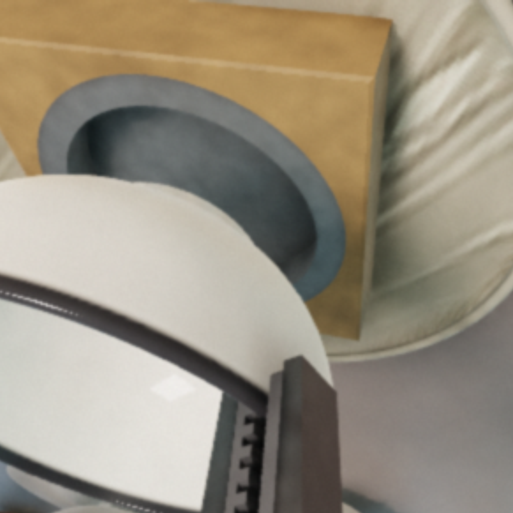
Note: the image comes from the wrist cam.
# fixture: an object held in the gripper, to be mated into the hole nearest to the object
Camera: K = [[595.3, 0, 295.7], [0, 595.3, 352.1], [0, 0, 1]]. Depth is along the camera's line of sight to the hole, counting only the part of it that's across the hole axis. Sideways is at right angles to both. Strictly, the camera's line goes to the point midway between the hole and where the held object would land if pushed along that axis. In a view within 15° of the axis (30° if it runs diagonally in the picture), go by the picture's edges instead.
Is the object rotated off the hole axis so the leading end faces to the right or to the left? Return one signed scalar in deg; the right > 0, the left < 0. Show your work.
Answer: Leading end at (179, 248)
50 mm back along its center line: (105, 405)
If it were straight, that would be at (105, 407)
The difference has a component of 1.3 px to the left
At about 4.38 px/mm, that's 1.3 / 4.38 = 0.3 mm
Its back end leans asin(0.3 / 50) = 0° that way
Answer: 0
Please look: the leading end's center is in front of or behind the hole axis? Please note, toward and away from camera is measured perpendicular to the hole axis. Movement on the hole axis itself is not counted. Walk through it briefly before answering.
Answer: Leading end at (179, 248), hole at (192, 218)
Gap along the axis ≈ 21.3 mm
Pushed straight in, it lands at (204, 193)
Its miss has a component of 27.0 px toward the viewer
Scale that way ≈ 2.07 px/mm
Offset = 27.0 / 2.07 = 13.0 mm
Answer: in front
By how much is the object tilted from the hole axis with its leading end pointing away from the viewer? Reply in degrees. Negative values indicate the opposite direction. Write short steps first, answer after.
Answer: If it were straight, the object would be seen about 56° from end-on
It's seen about 55° from end-on
Its back end leans 56 - 55 = 1° toward the viewer, so its leading end points away from the viewer
Answer: 1
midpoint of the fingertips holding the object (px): (280, 391)
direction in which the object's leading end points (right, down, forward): [0.25, -0.83, 0.50]
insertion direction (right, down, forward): [0.25, -0.84, 0.48]
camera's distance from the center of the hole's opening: 19.4 cm
